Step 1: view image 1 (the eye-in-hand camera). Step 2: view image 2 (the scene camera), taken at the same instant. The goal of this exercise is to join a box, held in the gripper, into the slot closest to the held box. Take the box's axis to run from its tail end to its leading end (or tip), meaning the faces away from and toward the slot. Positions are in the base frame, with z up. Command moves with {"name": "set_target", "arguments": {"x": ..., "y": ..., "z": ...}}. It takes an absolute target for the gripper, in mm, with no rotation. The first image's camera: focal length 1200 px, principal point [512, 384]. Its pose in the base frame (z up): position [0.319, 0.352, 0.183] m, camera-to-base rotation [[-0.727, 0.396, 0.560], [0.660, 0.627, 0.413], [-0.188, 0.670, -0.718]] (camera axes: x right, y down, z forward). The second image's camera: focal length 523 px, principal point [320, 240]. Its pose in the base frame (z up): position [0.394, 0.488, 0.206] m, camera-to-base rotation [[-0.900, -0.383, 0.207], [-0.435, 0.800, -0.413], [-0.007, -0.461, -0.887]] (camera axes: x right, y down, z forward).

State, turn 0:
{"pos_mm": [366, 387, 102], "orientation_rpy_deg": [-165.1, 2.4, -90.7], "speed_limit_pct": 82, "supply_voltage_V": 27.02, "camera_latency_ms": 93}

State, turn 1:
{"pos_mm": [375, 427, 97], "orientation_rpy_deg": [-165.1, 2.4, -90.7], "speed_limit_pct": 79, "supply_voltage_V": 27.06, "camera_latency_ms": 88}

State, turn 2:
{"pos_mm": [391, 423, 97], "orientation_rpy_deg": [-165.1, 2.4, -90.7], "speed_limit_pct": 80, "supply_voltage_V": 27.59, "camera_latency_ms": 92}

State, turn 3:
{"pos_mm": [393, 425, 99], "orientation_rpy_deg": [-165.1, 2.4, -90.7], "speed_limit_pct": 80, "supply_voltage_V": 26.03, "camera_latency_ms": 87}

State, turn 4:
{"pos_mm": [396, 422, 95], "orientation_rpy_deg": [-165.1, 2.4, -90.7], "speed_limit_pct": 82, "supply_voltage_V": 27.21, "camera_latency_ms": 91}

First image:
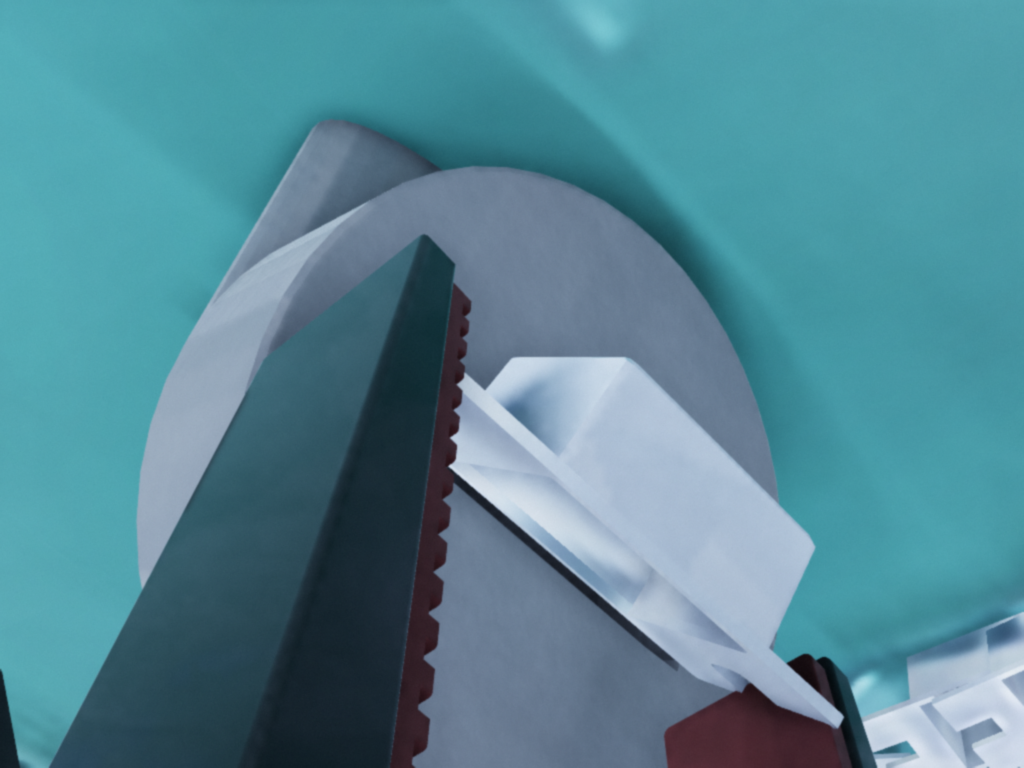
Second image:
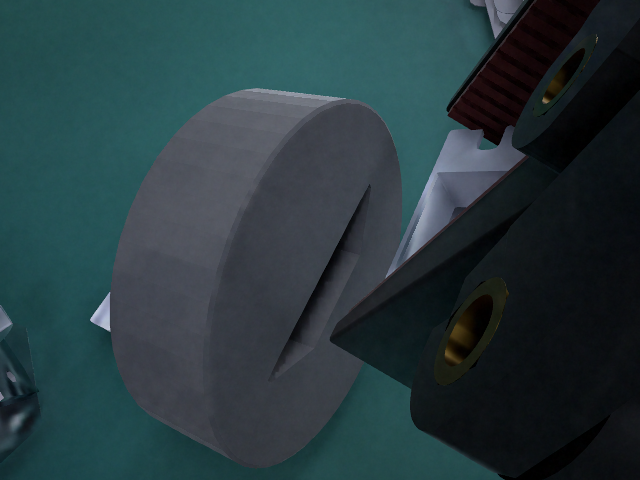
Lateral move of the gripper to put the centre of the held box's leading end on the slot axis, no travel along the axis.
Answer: {"name": "set_target", "arguments": {"x": 393, "y": 437, "z": 84}}
